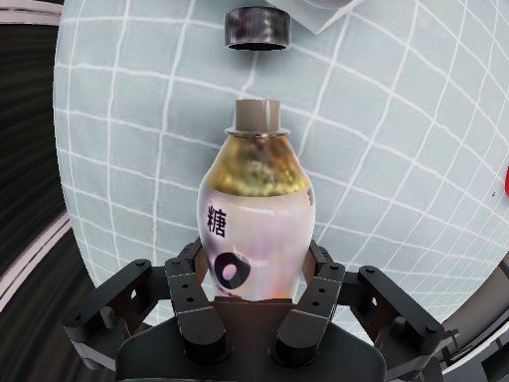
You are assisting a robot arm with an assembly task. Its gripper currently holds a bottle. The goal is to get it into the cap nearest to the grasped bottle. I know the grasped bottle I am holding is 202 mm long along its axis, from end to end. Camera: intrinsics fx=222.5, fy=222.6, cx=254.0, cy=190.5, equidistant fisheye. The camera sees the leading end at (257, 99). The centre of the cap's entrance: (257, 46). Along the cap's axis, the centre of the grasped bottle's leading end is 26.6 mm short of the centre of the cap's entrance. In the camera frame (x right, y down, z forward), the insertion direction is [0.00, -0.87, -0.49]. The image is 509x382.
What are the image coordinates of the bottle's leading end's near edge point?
(257, 99)
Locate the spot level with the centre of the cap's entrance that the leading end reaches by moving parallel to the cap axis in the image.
(257, 45)
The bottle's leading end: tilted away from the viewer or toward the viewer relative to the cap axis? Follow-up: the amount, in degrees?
6 degrees away
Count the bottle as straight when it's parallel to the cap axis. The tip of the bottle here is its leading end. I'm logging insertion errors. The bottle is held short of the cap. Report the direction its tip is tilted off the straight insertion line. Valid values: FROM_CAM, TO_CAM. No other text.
FROM_CAM
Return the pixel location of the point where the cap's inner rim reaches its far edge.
(257, 50)
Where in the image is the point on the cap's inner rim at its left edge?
(228, 47)
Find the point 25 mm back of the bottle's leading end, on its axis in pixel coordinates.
(257, 149)
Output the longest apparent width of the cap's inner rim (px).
58
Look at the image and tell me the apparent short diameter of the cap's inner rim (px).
8
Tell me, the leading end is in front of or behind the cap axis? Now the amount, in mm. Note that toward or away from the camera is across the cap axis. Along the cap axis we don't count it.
Hard to tell from this view: probably between 7 mm in front and 9 mm behind. I'd look again from closer, or from another side.
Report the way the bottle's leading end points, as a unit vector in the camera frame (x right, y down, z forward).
[0.00, -0.92, -0.39]
